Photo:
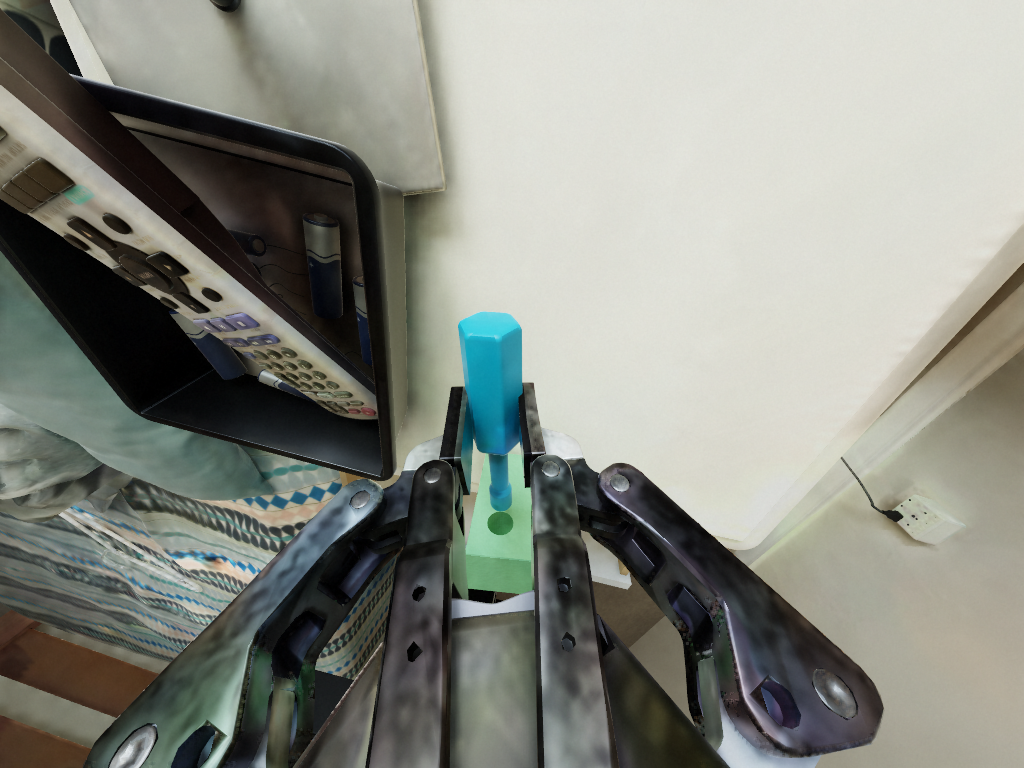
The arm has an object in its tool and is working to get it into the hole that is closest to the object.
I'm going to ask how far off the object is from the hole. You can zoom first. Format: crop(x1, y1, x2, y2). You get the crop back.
crop(430, 420, 580, 570)
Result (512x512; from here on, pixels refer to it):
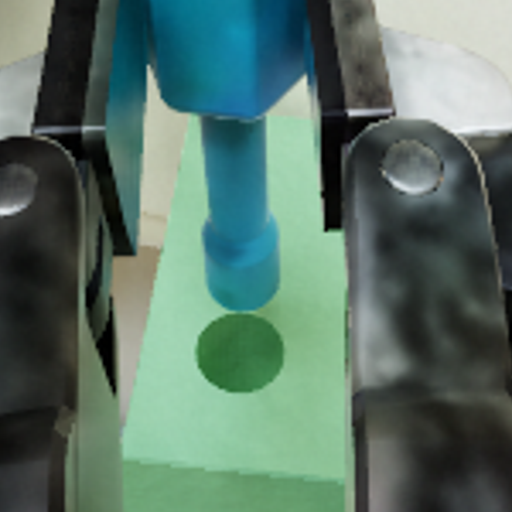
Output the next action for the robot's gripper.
Swing the object's back end 4 degrees right and 7 degrees to the far side, pivoting on its leading end. Move the object 0.16 cm to the near side. Then push it straight in.
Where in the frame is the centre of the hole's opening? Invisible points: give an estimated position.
[240, 351]
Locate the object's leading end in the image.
[243, 278]
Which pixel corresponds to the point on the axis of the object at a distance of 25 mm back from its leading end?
[238, 184]
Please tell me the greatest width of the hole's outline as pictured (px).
89
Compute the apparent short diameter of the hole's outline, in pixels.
81
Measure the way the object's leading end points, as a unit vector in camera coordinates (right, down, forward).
[0.01, 0.79, 0.61]
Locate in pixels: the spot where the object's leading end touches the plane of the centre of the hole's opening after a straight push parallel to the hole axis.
[239, 342]
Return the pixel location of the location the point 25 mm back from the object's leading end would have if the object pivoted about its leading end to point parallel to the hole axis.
[250, 167]
